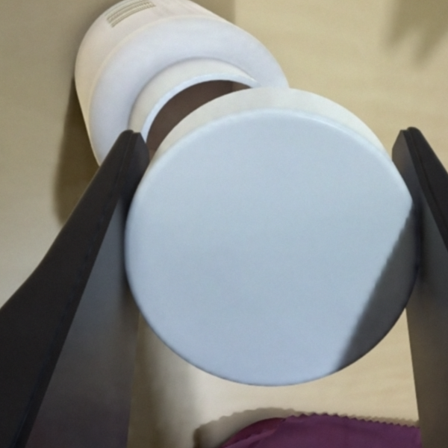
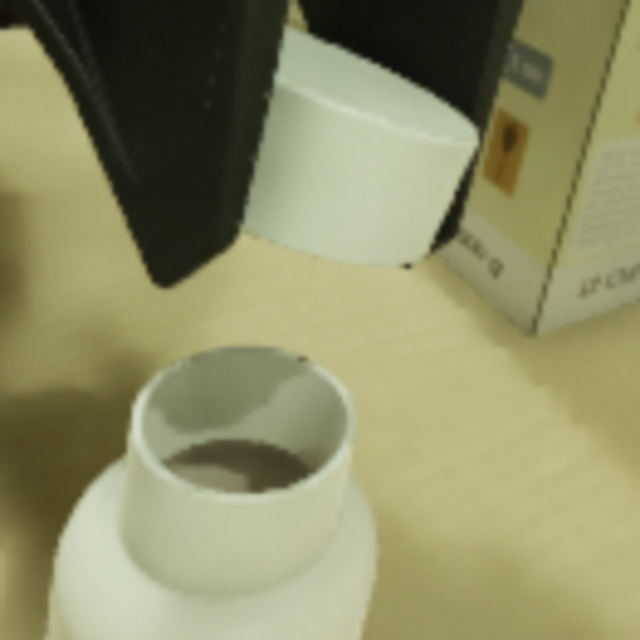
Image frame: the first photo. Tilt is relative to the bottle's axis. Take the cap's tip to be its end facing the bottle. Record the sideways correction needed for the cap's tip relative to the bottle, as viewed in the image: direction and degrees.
Left, 16°
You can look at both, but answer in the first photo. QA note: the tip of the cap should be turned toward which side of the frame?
Left
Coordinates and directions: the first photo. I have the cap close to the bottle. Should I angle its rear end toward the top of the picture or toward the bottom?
Bottom
